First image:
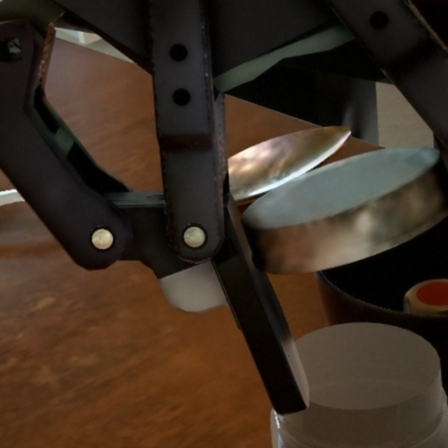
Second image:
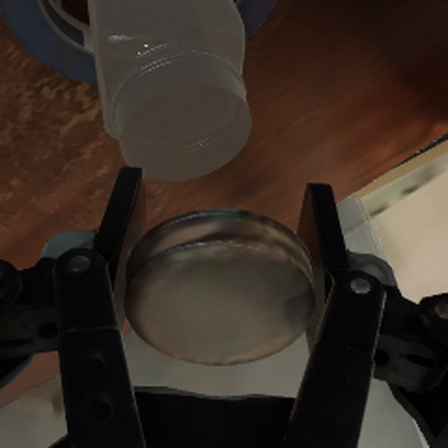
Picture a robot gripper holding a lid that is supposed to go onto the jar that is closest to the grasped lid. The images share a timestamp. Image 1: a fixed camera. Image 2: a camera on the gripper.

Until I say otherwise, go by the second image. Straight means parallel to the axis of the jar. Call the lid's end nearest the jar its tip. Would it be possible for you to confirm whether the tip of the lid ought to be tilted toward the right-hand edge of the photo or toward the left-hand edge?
It ought to be tilted toward the left-hand edge.

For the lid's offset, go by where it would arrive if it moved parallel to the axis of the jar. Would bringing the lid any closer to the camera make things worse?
No

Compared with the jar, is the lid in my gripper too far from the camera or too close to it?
It's too far from the camera.

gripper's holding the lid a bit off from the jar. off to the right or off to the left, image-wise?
to the left

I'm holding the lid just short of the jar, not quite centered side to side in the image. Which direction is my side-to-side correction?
Rightward.

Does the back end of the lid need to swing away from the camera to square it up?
Yes
